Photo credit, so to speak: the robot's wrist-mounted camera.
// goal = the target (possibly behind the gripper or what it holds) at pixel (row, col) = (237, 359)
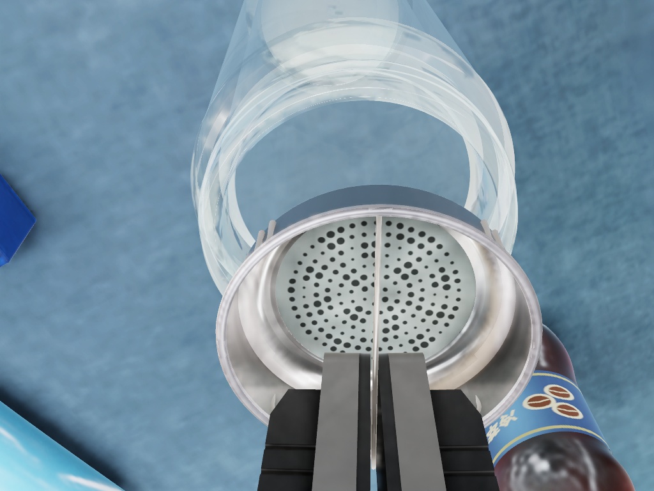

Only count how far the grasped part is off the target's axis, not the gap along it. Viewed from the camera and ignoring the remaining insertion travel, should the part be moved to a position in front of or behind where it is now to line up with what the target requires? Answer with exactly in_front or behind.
in_front
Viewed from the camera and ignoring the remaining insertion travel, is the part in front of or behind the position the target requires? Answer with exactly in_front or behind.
behind
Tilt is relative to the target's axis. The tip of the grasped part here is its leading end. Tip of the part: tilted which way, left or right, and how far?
4° to the right
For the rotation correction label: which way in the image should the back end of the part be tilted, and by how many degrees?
Right, 4°
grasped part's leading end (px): (374, 293)
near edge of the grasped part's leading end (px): (357, 185)
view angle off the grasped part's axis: 36°
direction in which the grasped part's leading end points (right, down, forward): [0.03, -0.53, 0.85]
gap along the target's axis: 9.8 mm
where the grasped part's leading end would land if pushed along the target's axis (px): (369, 264)
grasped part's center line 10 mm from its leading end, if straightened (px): (380, 328)
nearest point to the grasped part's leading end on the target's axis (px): (364, 266)
